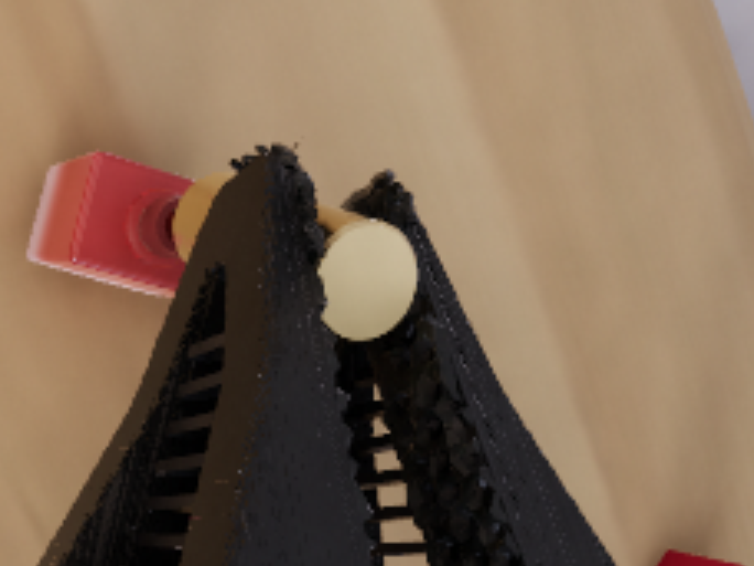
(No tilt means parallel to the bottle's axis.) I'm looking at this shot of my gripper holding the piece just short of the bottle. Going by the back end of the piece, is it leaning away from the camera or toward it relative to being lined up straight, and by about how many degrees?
Toward the camera, 2°

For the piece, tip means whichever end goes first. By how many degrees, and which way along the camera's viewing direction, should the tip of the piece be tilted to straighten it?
2° toward the camera

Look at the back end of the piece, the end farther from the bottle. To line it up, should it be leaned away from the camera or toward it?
Away

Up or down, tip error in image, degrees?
Up 11°

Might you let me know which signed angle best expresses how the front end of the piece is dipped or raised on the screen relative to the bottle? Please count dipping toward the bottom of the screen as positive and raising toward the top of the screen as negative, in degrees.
-11°
